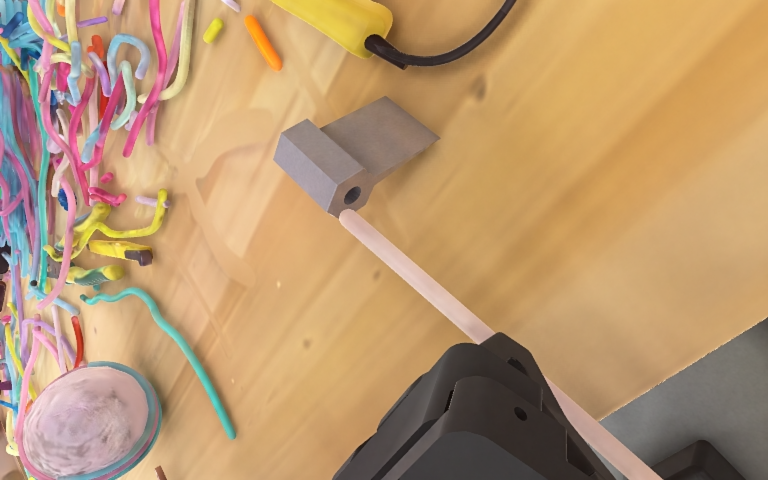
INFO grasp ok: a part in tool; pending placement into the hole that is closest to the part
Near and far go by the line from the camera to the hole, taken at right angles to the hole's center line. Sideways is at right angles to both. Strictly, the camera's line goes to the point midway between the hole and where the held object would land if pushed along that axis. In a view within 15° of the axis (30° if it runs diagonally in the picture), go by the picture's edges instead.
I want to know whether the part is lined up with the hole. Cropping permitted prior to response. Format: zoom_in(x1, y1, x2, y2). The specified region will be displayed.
zoom_in(290, 160, 390, 260)
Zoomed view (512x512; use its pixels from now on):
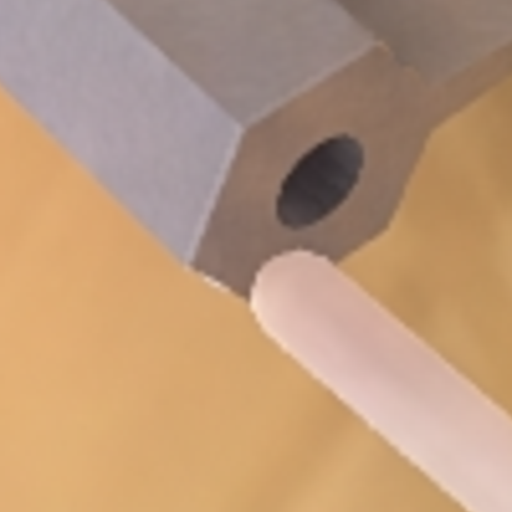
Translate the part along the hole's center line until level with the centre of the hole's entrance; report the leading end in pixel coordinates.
x=234, y=239
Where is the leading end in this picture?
x=267, y=270
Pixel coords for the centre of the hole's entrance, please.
x=320, y=182
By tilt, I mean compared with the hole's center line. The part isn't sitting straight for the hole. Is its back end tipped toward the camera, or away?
Away
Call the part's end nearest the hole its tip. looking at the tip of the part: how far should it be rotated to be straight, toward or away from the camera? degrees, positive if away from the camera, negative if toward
+11°
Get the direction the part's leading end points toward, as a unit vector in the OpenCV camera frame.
[-0.73, -0.64, 0.25]
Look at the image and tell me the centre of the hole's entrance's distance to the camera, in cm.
20.7 cm
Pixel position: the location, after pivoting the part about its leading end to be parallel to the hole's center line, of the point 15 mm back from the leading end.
x=386, y=384
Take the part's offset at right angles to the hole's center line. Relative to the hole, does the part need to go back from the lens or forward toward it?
Back from the lens, 3.6 mm.
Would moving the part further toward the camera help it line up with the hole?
No
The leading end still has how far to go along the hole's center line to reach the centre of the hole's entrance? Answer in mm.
4.3 mm
